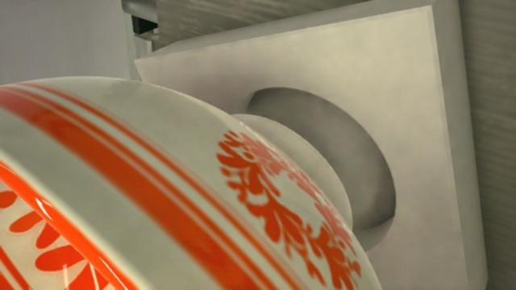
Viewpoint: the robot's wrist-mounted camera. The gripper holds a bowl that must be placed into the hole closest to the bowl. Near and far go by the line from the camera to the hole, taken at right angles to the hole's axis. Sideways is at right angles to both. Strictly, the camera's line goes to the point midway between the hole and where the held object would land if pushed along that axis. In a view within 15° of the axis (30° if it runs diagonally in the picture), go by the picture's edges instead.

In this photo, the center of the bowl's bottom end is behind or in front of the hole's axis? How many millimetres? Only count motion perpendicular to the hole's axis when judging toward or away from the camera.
Behind, 6 mm

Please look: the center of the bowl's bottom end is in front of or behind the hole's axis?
Behind

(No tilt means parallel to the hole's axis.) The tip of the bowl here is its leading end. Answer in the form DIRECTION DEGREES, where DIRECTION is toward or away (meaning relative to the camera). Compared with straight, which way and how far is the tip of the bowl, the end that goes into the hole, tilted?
toward 6

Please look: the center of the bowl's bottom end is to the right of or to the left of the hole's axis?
Left

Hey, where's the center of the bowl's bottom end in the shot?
(274, 188)

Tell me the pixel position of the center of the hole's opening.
(298, 179)

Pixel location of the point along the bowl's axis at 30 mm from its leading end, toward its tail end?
(202, 264)

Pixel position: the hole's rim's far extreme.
(256, 221)

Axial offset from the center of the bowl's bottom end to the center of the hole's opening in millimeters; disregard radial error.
3 mm

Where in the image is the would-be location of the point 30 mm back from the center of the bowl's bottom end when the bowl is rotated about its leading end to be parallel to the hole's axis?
(205, 258)

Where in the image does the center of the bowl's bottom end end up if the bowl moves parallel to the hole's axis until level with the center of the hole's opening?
(280, 182)
